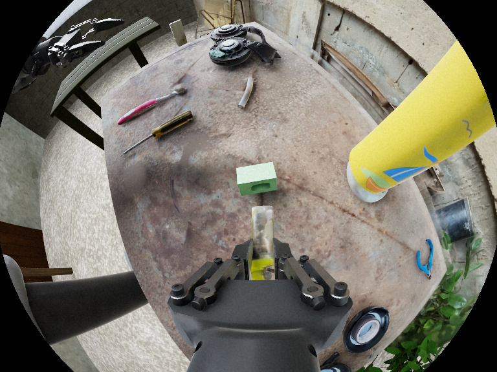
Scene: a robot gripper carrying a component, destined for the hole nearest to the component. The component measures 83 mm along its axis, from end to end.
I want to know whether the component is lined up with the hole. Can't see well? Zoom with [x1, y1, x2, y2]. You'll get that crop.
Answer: [190, 160, 330, 300]
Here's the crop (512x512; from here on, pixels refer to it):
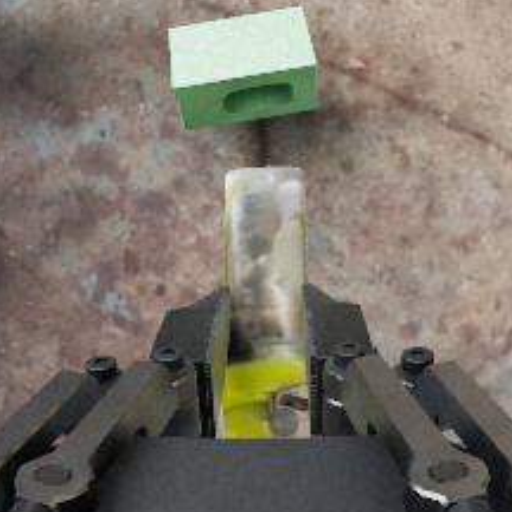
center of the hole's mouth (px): x=259, y=98
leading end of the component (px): x=263, y=174
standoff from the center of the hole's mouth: 30 mm
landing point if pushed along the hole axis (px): x=251, y=100

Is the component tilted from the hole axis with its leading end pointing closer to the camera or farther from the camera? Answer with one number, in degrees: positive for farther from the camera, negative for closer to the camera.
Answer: -3

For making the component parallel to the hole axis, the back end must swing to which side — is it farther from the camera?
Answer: no

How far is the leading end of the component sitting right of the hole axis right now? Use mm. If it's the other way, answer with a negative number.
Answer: -3

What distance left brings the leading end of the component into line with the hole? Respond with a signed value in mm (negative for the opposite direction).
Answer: -3
